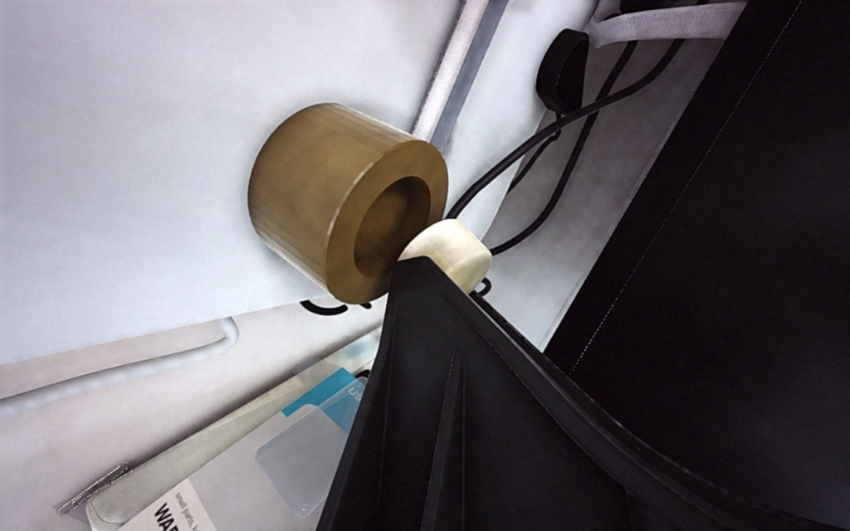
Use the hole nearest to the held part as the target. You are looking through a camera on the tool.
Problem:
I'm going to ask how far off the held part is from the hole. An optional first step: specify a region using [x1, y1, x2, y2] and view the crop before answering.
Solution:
[320, 130, 550, 360]
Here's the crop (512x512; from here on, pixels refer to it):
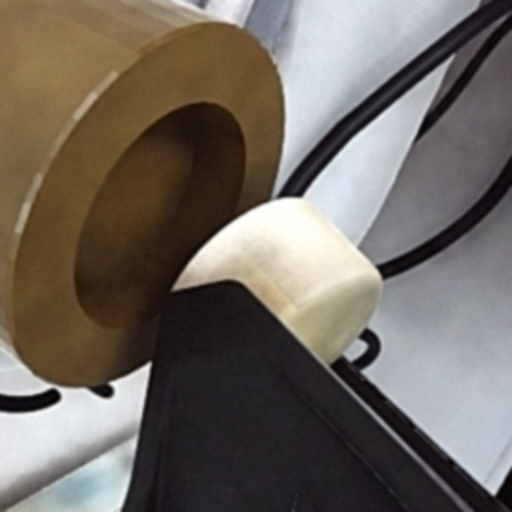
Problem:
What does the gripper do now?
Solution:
Swing the held part's back end 16° toward the top of the picture, pivoting on its leading end. Shift the held part 18.0 mm to the near side. Then slide it straight in.
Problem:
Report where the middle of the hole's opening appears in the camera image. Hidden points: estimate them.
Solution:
(167, 221)
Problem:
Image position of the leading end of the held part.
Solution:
(242, 270)
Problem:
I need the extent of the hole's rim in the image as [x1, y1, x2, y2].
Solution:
[74, 102, 245, 328]
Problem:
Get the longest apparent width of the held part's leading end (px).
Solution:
192 px
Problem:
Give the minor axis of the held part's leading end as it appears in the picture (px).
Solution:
83 px
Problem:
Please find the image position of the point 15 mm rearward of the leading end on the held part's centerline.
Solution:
(302, 338)
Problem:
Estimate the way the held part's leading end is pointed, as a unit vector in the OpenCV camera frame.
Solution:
[-0.59, -0.69, 0.41]
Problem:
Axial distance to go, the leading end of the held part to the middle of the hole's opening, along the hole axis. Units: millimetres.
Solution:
5.4 mm
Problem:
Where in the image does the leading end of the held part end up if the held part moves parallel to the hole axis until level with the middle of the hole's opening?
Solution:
(216, 254)
